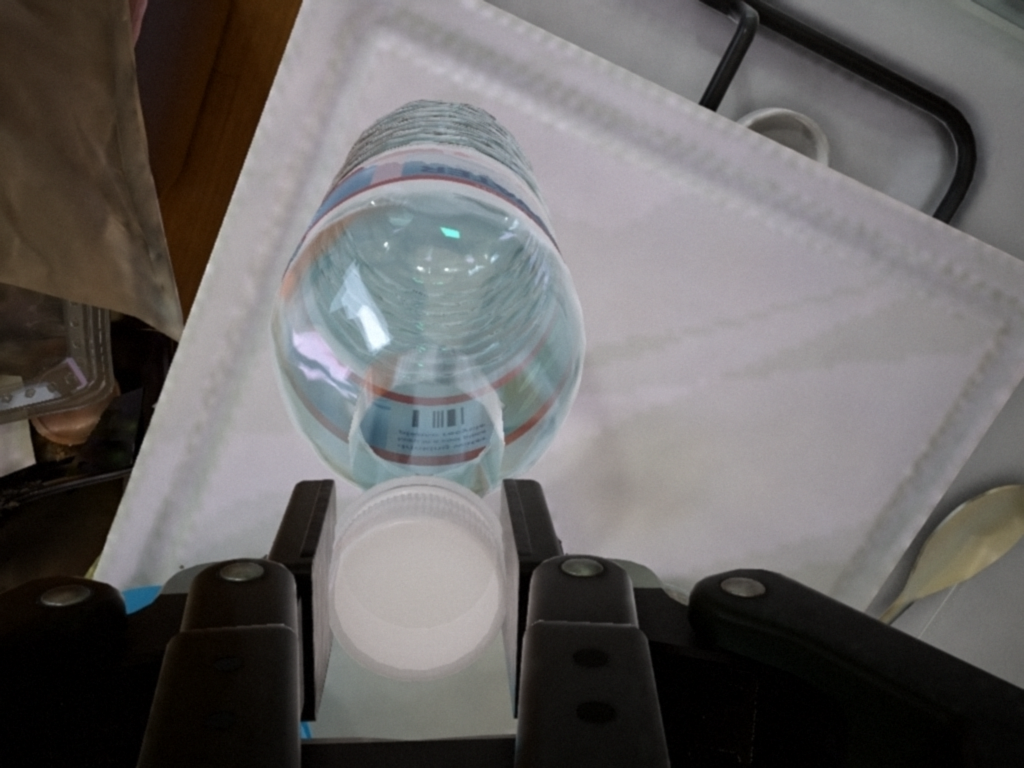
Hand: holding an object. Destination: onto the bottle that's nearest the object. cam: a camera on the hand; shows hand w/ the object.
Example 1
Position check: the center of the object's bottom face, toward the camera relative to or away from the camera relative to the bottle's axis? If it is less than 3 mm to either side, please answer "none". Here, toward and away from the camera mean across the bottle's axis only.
away

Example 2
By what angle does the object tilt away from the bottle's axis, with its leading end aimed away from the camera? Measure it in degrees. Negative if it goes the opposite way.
+7

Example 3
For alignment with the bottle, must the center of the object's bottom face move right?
yes

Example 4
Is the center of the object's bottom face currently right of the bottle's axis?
no

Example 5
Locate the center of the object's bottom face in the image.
[418, 559]

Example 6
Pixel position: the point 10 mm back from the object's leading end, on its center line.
[417, 587]

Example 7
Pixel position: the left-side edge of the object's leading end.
[327, 557]

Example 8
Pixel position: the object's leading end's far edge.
[415, 641]

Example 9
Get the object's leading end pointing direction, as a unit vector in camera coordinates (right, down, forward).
[-0.07, -0.25, 0.97]

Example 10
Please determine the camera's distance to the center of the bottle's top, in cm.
16.3 cm

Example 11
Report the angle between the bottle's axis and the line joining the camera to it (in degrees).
26°

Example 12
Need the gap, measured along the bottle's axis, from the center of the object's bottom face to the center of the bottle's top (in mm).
5.1 mm

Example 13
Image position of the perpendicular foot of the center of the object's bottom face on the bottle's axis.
[425, 468]

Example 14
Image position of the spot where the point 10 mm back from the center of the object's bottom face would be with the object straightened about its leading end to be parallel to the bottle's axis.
[417, 595]

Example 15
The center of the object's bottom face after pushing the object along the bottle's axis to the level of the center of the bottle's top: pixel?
[419, 543]

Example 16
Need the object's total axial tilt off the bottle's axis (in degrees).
7°
